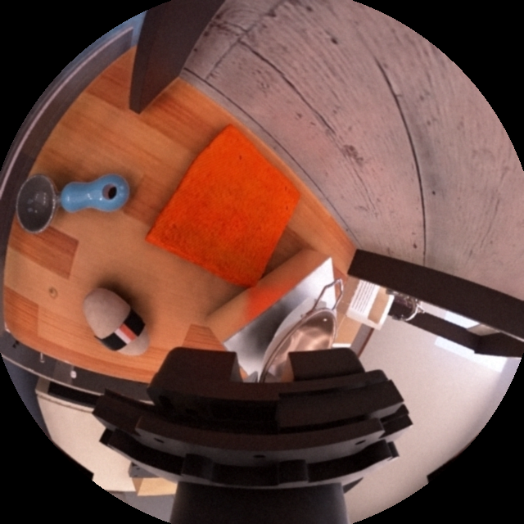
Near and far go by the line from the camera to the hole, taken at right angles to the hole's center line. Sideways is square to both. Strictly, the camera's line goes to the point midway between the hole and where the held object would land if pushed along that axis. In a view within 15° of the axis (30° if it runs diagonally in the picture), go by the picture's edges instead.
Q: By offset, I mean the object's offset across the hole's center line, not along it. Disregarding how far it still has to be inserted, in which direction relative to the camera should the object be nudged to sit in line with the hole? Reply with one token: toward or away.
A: away

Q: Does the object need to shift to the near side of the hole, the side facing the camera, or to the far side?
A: far

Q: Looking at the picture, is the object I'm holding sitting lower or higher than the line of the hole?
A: lower

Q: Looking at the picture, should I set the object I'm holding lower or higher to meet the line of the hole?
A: higher

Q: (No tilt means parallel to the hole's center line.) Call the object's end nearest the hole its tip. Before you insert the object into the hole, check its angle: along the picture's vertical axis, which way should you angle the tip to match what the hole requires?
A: Up

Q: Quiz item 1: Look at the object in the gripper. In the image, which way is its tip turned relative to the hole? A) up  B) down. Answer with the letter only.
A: B
